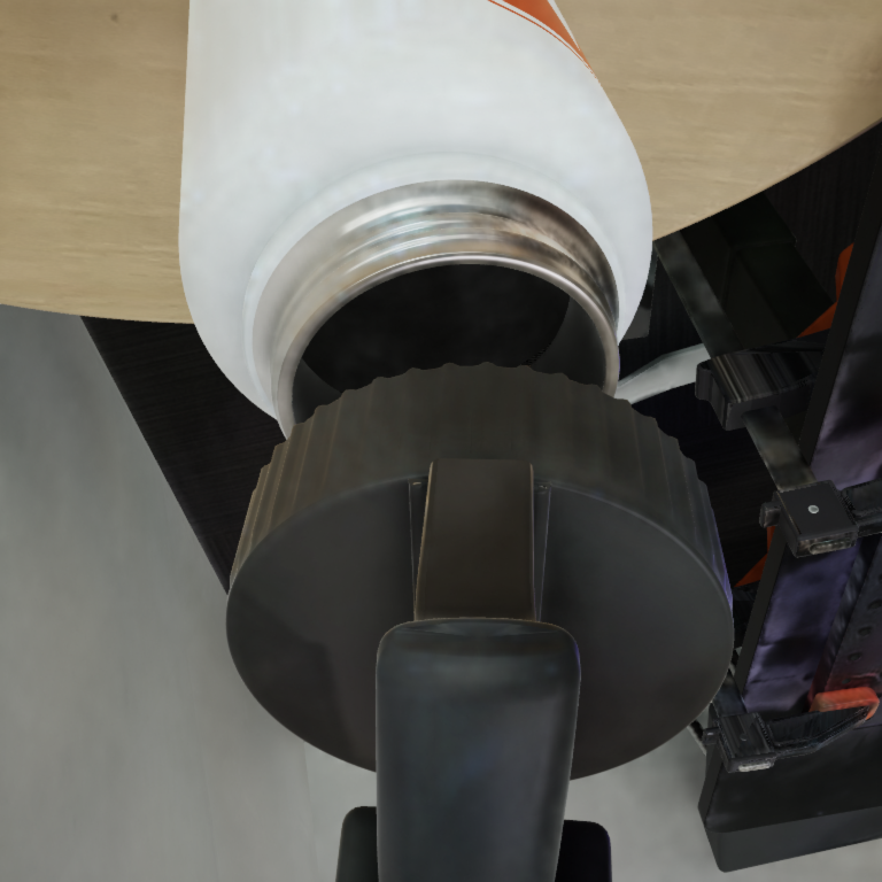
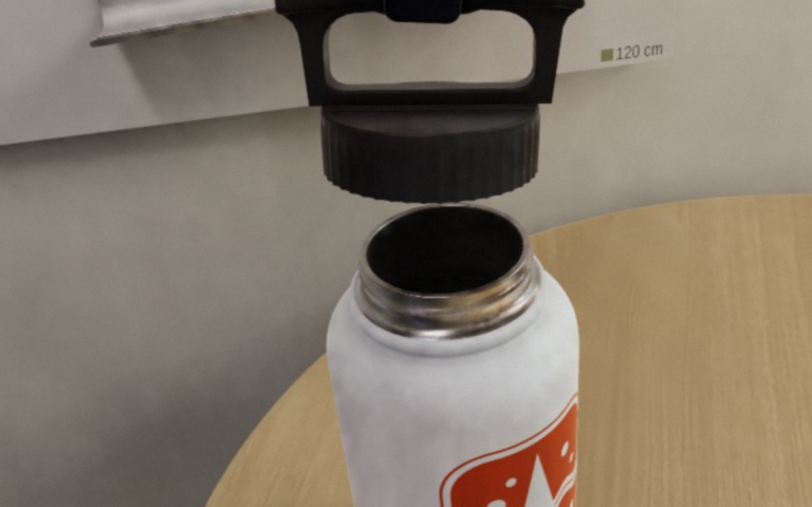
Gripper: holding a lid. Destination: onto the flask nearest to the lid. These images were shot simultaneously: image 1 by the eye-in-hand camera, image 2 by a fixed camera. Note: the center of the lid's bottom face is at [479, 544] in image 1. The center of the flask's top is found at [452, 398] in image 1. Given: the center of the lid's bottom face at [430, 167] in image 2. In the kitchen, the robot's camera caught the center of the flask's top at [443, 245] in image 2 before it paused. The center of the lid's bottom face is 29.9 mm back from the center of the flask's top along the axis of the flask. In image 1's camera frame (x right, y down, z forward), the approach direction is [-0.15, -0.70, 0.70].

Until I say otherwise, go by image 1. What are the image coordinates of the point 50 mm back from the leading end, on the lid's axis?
[470, 868]
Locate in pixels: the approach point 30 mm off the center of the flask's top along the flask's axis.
[483, 534]
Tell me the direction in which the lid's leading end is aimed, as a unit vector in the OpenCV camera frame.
[0.05, -0.66, 0.75]
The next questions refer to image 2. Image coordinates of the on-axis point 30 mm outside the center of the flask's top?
[437, 167]
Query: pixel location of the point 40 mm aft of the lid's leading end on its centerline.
[429, 41]
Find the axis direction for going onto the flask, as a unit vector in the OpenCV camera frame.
[0.09, 0.82, 0.56]
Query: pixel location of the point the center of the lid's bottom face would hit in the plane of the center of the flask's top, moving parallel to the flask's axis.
[436, 245]
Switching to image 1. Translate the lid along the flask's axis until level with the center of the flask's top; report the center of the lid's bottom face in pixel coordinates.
[448, 408]
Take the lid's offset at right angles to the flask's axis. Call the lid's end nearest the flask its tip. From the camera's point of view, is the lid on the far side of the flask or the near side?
The far side
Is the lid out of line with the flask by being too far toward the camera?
No
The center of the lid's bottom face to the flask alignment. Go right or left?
right
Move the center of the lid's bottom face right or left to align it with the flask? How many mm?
right, 0.9 mm
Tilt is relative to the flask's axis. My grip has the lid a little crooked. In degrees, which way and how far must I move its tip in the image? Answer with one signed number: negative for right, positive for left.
10°
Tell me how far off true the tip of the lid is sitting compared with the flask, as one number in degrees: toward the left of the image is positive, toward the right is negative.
-10°
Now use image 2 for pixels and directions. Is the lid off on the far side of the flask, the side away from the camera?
Yes
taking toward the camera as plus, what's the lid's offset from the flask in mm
-0.7 mm
